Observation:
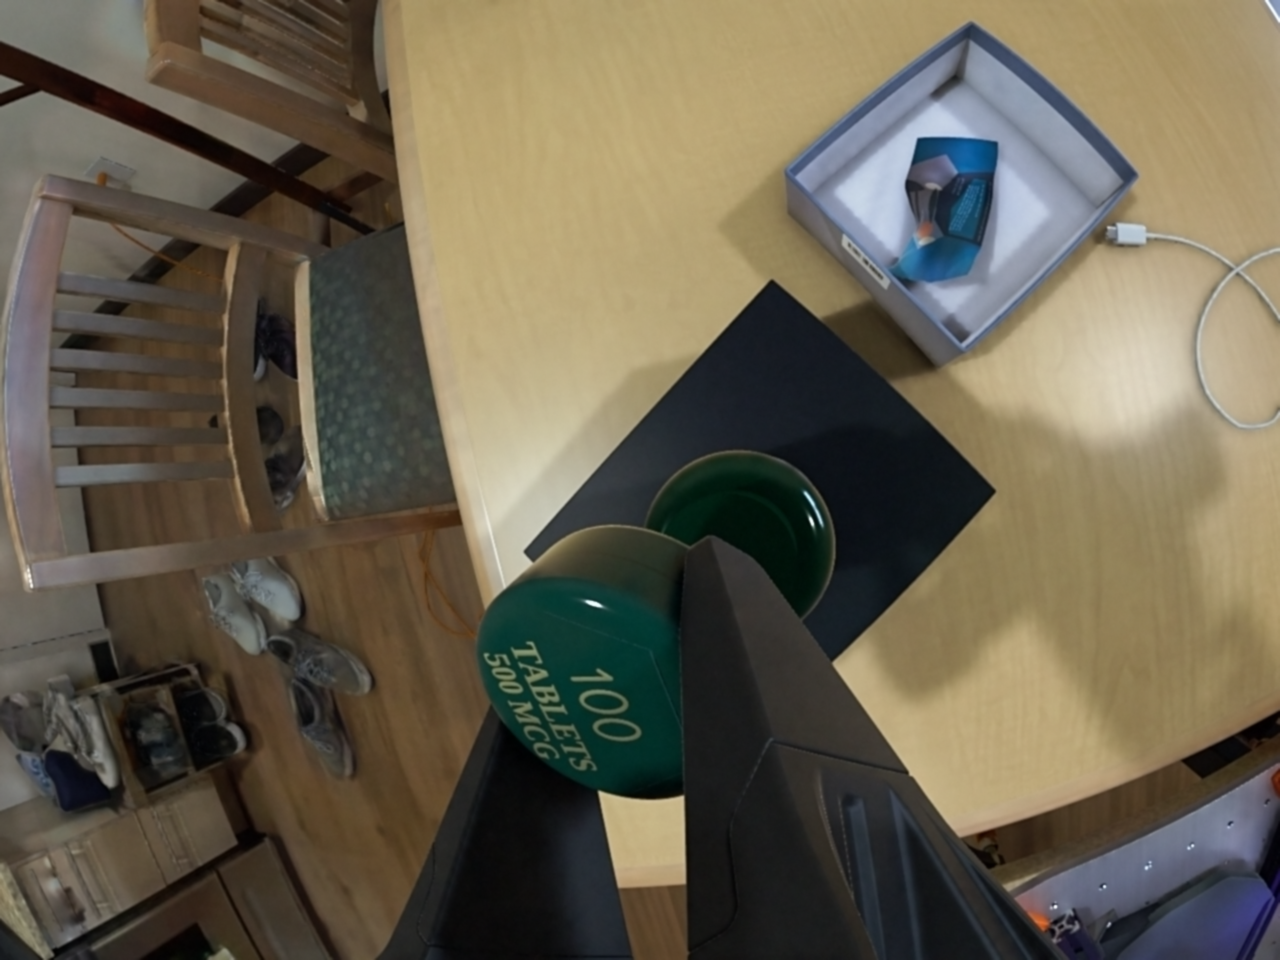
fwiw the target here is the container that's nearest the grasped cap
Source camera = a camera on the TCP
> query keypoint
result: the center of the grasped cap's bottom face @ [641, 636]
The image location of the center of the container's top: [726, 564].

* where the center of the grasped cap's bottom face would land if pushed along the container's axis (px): [687, 586]
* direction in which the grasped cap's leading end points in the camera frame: [0.38, -0.38, 0.84]
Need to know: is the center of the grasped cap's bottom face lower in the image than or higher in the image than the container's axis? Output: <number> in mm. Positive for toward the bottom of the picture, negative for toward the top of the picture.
+5.3
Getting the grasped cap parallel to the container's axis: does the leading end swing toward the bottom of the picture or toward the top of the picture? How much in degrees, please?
21° down
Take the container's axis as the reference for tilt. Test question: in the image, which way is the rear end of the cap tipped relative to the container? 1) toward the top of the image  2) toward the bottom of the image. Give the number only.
2
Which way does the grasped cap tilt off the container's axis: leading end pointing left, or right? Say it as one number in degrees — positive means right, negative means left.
+9
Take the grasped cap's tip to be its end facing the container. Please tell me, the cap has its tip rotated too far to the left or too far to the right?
Too far to the right.
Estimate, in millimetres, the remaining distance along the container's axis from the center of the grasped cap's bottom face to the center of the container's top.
Hard to tell from nearly end-on: about 32 to 47 mm. A side view would settle it.
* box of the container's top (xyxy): [656, 493, 797, 633]
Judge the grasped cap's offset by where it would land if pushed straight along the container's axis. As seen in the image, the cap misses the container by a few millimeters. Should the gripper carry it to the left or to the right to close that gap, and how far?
To the right, 8.5 mm
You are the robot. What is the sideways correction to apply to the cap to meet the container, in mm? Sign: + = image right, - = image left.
+8.5 mm
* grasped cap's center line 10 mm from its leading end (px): [614, 675]
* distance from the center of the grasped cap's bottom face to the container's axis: 10.0 mm
